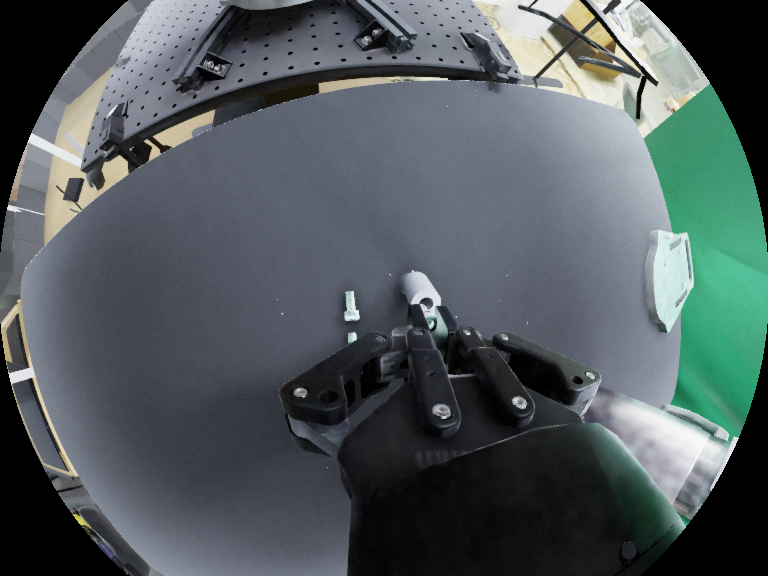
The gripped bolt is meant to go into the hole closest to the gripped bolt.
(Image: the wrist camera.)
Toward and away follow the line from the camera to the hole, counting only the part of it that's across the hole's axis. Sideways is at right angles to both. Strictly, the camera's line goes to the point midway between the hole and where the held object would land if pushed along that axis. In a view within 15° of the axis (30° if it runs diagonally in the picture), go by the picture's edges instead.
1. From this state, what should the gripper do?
Tilt the gripped bolt's rear end 5° further from the camera, pivoting on its leading end. Shift the gripped bolt 4.9 mm to the right. Then slide it straight in.
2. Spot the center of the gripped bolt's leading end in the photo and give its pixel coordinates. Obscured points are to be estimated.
(420, 309)
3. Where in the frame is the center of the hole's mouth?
(426, 304)
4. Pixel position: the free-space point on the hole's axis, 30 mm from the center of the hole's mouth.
(438, 326)
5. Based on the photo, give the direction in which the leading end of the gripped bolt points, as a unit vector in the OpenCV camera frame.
[-0.08, -0.32, 0.94]
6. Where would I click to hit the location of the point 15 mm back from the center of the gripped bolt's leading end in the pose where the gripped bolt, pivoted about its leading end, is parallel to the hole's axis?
(426, 320)
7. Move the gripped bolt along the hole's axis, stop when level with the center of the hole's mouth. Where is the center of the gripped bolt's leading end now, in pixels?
(419, 306)
